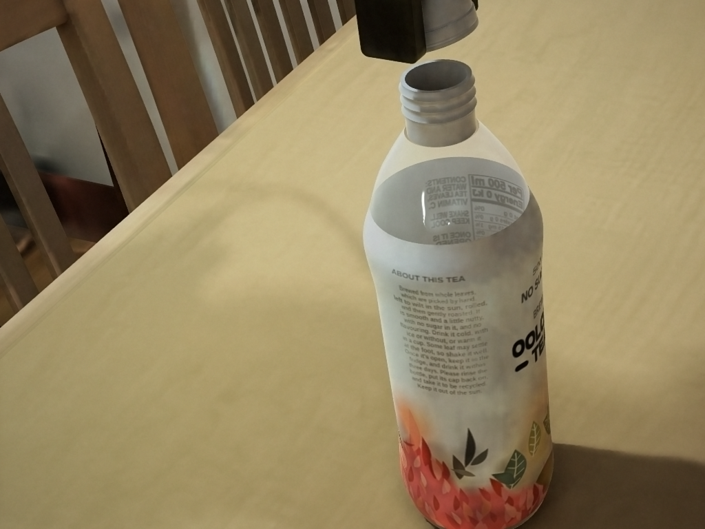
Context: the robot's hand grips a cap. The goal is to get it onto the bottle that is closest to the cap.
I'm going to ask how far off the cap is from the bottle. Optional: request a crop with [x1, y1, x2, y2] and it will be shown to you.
[360, 0, 510, 150]
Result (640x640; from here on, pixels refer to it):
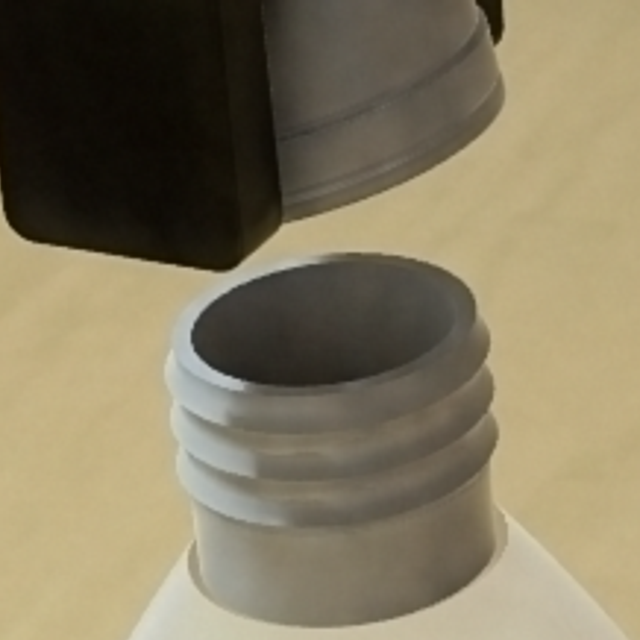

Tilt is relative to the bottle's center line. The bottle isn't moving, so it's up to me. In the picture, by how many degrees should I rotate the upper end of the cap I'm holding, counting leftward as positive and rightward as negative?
-9.4°
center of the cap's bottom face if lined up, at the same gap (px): (305, 150)
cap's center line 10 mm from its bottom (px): (272, 32)

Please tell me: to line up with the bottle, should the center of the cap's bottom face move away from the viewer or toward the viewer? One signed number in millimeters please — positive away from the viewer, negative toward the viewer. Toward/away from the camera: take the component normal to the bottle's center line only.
0.1
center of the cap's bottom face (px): (306, 150)
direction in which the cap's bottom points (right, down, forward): [0.29, 0.84, 0.46]
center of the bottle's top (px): (323, 322)

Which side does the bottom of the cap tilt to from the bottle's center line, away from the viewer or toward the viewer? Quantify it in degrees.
toward, 6.5°
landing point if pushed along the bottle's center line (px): (324, 323)
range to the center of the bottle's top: 40.5 cm
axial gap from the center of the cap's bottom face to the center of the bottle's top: 15.2 mm
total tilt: 11.4°
